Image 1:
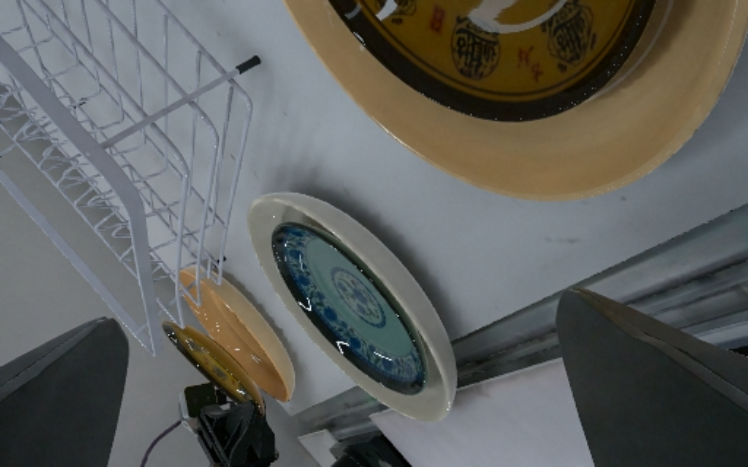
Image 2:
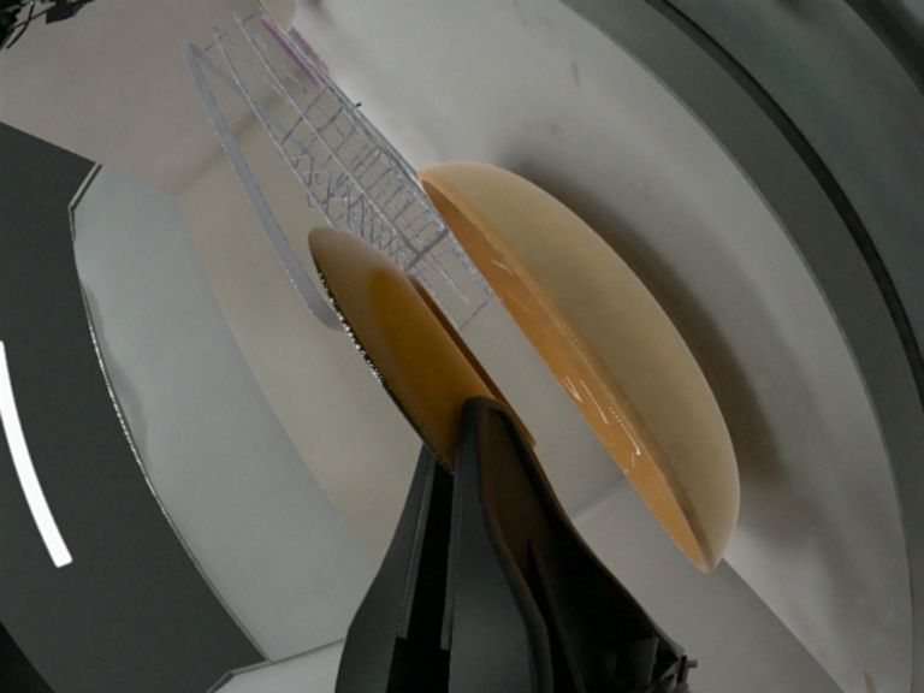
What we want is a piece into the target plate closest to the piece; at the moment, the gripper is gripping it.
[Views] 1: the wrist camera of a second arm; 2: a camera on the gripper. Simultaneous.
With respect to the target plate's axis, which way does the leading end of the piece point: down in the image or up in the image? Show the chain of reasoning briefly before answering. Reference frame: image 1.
Leading end at x=224, y=357
20 mm back along its center line: x=211, y=371
If it were straight, that would be at x=210, y=369
The difference has a component of 2.1 px down in the image
At about 0.91 px/mm, that's 2.1 / 0.91 = 2.3 mm
Its back end leans asin(2.3 / 20) = 7° that way, so its leading end points up in the image
=> up

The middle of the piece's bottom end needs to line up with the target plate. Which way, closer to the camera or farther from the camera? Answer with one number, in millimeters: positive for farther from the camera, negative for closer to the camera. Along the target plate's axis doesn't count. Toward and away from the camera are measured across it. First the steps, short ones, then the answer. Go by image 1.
Image 1: leading end at x=224, y=357, target plate at x=231, y=337
Image 2: leading end at x=474, y=358, target plate at x=561, y=373
Let g be the gap along the axis, d the offset away from image 1's camera, and s the offset downward in image 1
s ≈ 12.8 mm
In image 1 it looks 19.3 mm out along the axis: 0.98 g + 0.19 d = 19.3
In image 2 it looks -24.7 mm across the axis (down is positive): 0.99 d + 0.16 s = -24.7
Solving: g = 24.9 mm, d = -27.0 mm
=> 27.0

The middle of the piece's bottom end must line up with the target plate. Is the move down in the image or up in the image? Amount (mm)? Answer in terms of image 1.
12.8 mm up

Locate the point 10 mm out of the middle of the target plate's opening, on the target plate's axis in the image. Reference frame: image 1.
x=224, y=342

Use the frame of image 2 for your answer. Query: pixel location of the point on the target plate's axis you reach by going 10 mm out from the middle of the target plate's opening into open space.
x=542, y=387

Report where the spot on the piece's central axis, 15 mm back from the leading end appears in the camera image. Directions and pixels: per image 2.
x=443, y=380

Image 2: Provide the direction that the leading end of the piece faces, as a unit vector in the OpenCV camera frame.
[0.81, -0.59, 0.00]

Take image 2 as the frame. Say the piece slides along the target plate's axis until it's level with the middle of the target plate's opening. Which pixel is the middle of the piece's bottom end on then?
x=525, y=320

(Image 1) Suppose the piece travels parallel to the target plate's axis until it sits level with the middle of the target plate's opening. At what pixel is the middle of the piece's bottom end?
x=241, y=342
